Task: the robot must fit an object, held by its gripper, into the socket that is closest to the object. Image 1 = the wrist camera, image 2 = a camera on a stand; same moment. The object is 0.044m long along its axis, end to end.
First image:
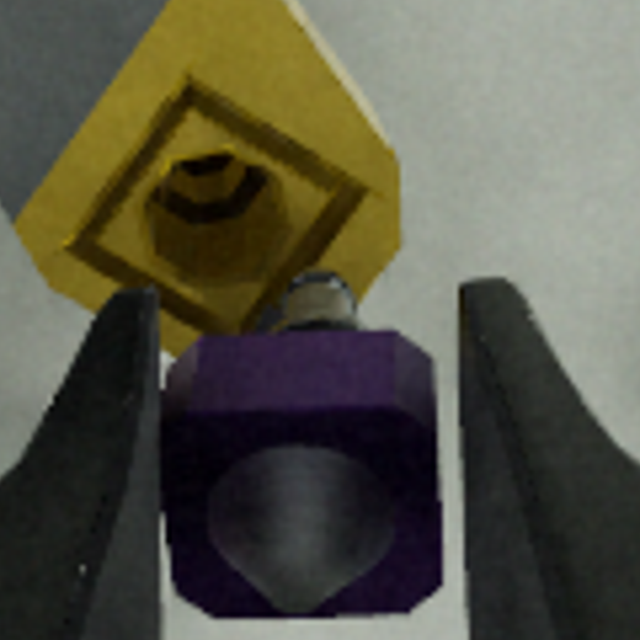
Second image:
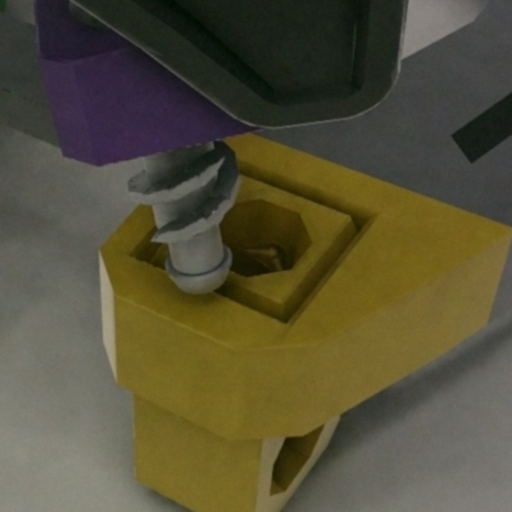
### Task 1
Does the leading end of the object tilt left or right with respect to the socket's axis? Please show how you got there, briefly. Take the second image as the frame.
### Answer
Leading end at (201, 280)
20 mm back along its center line: (172, 121)
If it were straight, that would be at (207, 134)
The difference has a component of 36.4 px left
At about 10.54 px/mm, that's 36.4 / 10.54 = 3.5 mm
Its rear end leans asin(3.5 / 20) = 10° that way, so its leading end points right
So: Right
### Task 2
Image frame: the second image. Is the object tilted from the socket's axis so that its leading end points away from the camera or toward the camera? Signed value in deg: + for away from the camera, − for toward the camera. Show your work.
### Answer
If it were straight, the object would be seen about 44° from end-on
It's seen about 52° from end-on
Its rear end leans 52 - 44 = 8° away from the camera, so its leading end points toward the camera
So: -8
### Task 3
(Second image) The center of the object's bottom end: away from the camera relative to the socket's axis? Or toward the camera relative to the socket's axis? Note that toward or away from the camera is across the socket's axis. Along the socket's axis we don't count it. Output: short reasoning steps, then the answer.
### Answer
The second image: leading end at (201, 280), socket at (254, 232)
The first image: leading end at (317, 289), socket at (213, 219)
Let g be the gap along the axis, d the offset away from the second image's camera, and s the offset to the right in the second image
s ≈ -5.3 mm
In the second image it looks -5.4 mm out along the axis: 0.72 g + 0.69 d + 0.02 s = -5.4
In the first image it looks 8.3 mm across the axis (right is positive): -0.97 d + 0.24 s = 8.3
Solving: g = 2.1 mm, d = -9.9 mm
So: Toward
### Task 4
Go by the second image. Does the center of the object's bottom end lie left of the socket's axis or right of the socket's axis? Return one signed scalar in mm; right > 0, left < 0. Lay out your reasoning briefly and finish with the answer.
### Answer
Leading end at (201, 280), socket at (254, 232)
Gap along the axis ≈ 2.2 mm
Pushed straight in, it lands at (201, 294)
Its miss has a component of 49.0 px left
Scale that way ≈ 9.26 px/mm
Offset = 49.0 / 9.26 = 5.3 mm
So: -5.3
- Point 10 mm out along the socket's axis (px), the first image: (219, 260)
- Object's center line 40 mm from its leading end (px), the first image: (297, 567)
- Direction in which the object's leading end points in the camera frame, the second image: [0.27, 0.73, 0.62]
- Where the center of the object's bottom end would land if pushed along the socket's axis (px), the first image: (315, 280)
